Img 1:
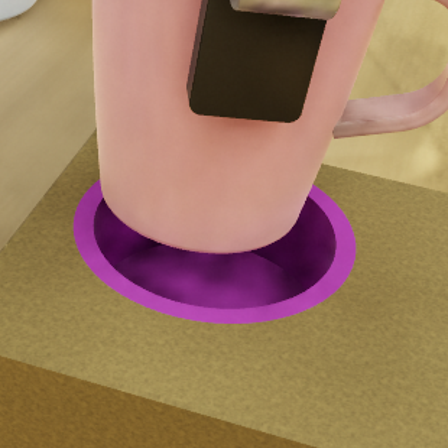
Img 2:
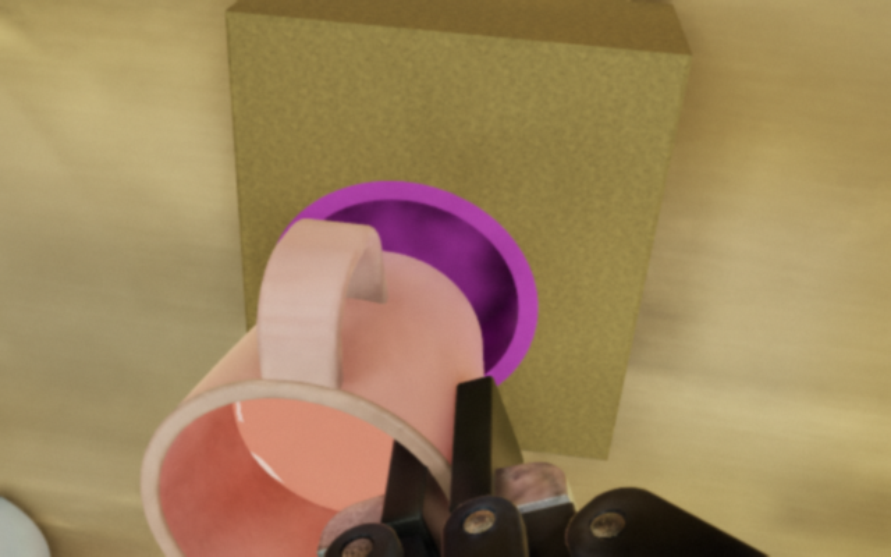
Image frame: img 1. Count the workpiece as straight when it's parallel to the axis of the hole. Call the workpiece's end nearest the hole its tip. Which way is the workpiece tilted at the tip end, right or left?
Left
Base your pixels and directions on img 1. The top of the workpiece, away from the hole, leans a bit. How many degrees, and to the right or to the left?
3° to the right
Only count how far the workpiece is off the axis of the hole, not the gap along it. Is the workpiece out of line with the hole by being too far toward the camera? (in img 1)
No
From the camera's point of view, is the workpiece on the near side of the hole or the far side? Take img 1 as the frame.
The far side.
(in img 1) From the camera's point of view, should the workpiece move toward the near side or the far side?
Toward the near side.
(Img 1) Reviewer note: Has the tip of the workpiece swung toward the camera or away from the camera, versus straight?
The tip has swung 3° toward the camera.
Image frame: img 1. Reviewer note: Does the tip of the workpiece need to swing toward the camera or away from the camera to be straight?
The tip needs to swing 3° away from the camera.
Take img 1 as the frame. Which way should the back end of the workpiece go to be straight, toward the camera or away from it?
Toward the camera, by 3°.
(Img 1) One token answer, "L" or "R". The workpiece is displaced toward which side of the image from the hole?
L
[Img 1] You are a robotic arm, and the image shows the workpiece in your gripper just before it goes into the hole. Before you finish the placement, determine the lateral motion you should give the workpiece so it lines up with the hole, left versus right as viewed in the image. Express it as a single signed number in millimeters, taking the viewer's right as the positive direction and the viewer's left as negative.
+4.5 mm
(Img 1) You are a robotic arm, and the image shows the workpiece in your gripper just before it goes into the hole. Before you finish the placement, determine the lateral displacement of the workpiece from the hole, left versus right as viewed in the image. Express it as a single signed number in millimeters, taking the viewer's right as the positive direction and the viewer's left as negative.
-4.5 mm
